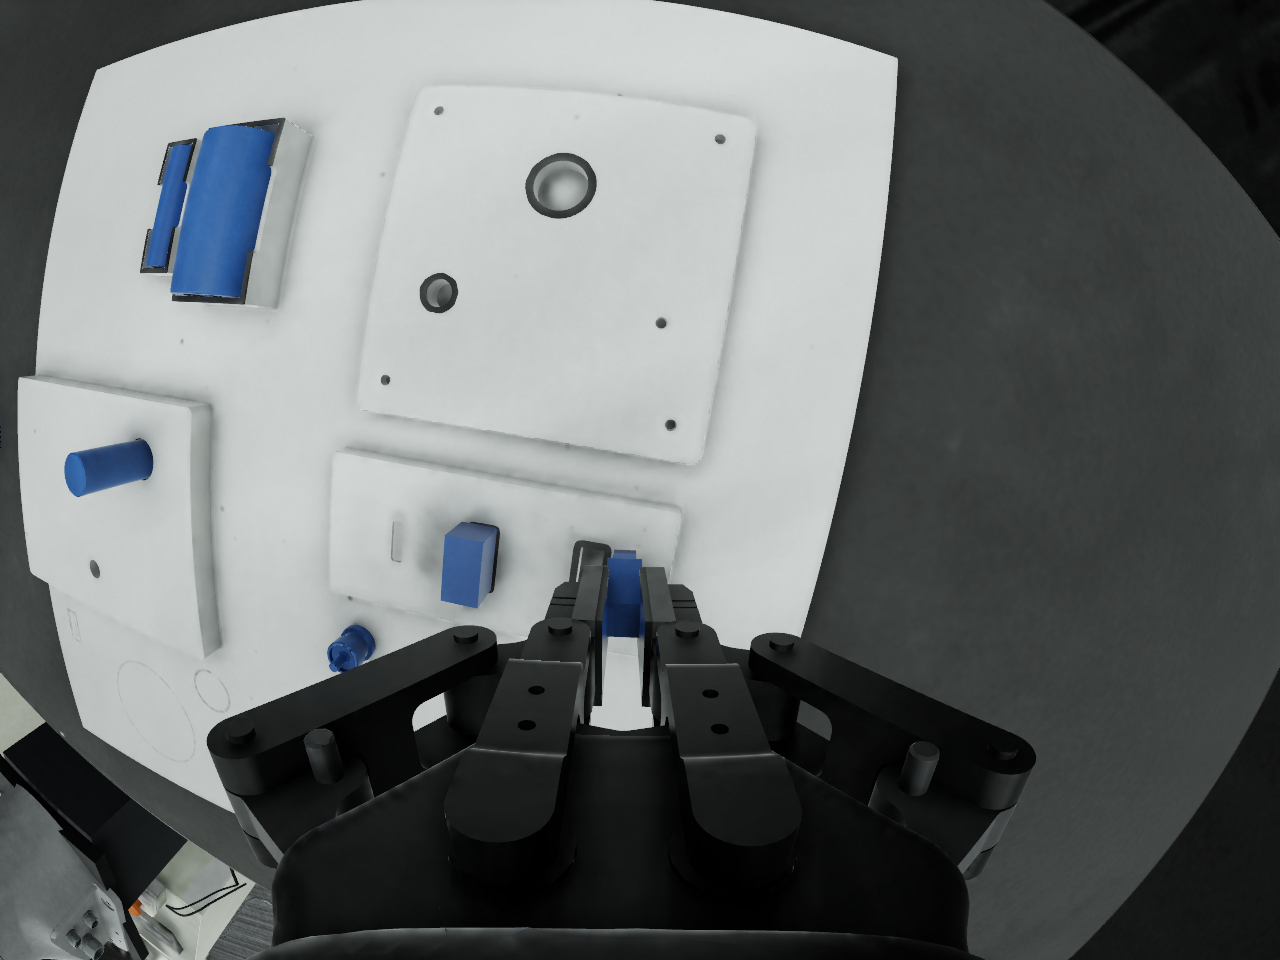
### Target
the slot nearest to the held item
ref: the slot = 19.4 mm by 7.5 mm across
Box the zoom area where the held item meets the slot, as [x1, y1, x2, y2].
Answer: [560, 480, 730, 650]
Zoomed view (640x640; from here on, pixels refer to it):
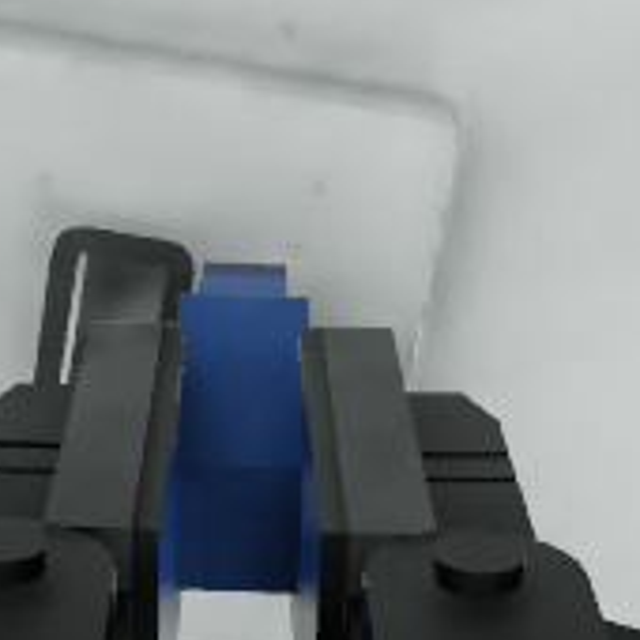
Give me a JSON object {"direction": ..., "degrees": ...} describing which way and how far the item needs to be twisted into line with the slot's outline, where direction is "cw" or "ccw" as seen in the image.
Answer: {"direction": "cw", "degrees": 7}
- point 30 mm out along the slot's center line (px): (65, 515)
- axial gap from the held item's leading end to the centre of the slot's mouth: 9.7 mm
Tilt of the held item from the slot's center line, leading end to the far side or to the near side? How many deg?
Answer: near side, 4 deg
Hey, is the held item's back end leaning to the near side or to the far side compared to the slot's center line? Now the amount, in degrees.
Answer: far side, 4 deg
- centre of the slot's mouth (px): (106, 368)
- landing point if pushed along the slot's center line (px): (244, 327)
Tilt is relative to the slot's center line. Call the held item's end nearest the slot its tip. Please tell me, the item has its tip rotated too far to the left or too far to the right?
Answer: Too far to the left.
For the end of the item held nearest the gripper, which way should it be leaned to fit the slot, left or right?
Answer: left
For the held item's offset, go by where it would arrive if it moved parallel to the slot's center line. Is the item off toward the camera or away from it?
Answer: toward
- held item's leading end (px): (240, 368)
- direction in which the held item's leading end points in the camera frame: [-0.02, -0.26, 0.97]
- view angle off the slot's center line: 21 deg
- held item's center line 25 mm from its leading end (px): (237, 521)
